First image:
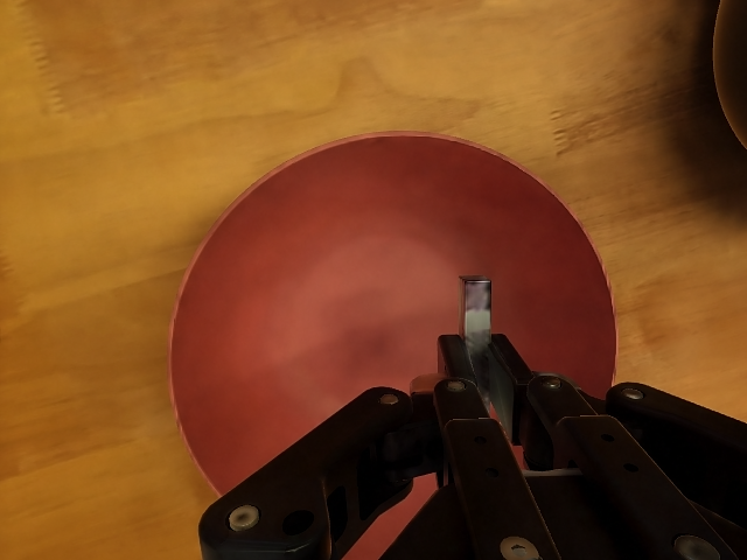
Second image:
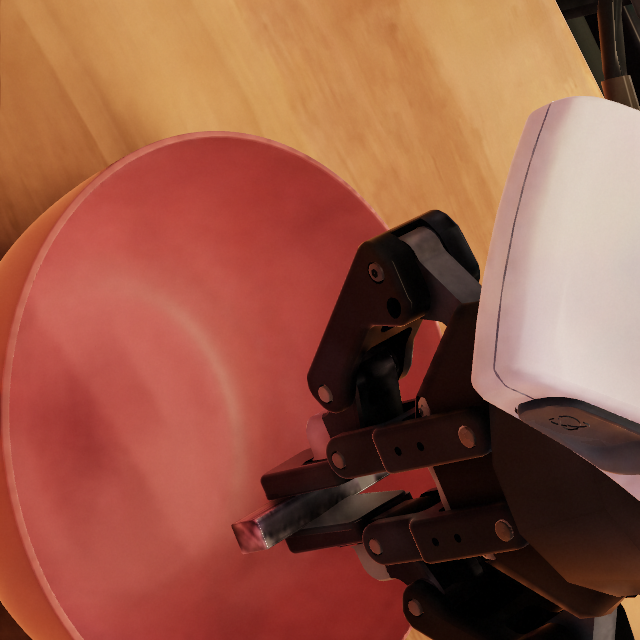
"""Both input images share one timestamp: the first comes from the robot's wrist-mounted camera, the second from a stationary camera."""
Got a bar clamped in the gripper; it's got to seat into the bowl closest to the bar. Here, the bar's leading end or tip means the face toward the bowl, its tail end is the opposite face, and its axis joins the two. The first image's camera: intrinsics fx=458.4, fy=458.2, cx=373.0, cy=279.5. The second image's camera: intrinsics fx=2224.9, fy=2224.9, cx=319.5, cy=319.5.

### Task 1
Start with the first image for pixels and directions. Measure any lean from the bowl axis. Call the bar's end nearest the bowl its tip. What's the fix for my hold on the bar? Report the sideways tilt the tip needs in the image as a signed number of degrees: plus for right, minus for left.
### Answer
-4°

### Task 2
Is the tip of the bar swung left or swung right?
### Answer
It's swung right.

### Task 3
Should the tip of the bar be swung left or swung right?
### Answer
It should be swung left.

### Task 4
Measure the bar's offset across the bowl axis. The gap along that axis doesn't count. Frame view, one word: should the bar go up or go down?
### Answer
down

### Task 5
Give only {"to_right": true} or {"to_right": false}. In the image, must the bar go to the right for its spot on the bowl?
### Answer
{"to_right": false}

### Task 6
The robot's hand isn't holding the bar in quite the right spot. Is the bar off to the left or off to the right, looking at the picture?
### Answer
It's off to the right.

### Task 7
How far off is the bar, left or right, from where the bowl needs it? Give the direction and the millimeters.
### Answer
24 mm right
